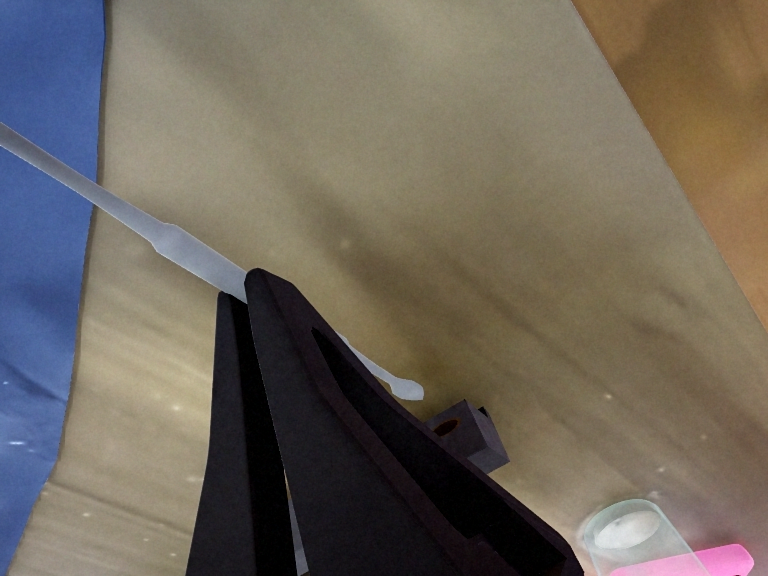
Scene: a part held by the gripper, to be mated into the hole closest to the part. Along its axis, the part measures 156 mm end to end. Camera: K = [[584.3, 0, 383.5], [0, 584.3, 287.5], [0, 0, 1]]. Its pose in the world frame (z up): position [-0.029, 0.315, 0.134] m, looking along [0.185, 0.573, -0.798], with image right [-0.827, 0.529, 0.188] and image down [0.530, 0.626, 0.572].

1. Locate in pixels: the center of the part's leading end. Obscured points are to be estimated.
(422, 399)
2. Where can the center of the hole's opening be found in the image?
(444, 428)
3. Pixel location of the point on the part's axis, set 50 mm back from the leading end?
(339, 346)
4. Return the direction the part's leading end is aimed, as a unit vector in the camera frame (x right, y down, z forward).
[0.45, 0.41, 0.80]
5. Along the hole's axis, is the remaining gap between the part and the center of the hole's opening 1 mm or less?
No
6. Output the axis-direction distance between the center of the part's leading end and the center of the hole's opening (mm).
7.7 mm
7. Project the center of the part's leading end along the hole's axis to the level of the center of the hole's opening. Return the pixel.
(431, 405)
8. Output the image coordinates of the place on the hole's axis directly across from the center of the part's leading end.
(435, 422)
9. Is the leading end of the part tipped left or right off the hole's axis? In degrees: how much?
0°
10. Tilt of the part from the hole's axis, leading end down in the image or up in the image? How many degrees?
Up, 1°
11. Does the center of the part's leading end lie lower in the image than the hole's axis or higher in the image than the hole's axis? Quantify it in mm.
Higher, 7.8 mm
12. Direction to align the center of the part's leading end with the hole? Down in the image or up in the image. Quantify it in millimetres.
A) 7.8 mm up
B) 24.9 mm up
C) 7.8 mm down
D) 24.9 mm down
C
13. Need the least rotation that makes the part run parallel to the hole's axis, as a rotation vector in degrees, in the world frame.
[1, 0, -1]
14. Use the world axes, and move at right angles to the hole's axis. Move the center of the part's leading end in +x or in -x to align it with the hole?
-x
